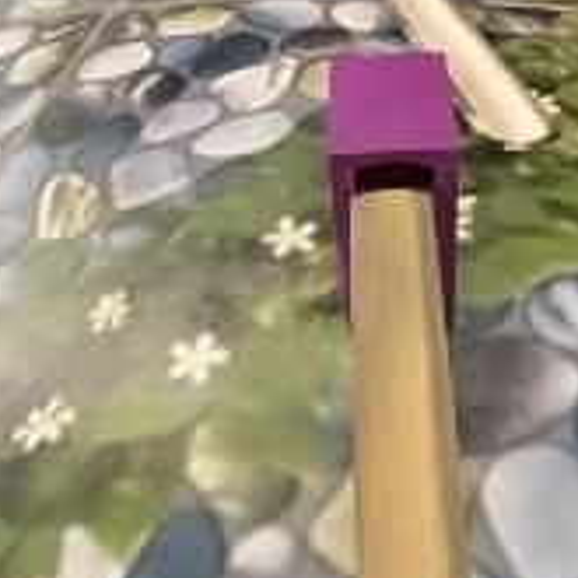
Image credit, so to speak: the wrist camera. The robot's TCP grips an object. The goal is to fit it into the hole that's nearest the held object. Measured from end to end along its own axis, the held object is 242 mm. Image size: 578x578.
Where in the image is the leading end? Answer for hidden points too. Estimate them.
(391, 199)

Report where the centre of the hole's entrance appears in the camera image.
(393, 174)

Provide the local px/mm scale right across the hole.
3.5

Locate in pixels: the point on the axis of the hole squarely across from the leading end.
(395, 209)

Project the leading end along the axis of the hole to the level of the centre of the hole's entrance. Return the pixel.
(389, 164)

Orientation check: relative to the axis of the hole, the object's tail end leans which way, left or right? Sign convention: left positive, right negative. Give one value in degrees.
0

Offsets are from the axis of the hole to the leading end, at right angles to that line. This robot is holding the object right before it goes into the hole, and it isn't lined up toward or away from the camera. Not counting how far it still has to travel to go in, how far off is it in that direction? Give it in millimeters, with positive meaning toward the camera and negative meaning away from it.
+3.8 mm

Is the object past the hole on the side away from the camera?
No
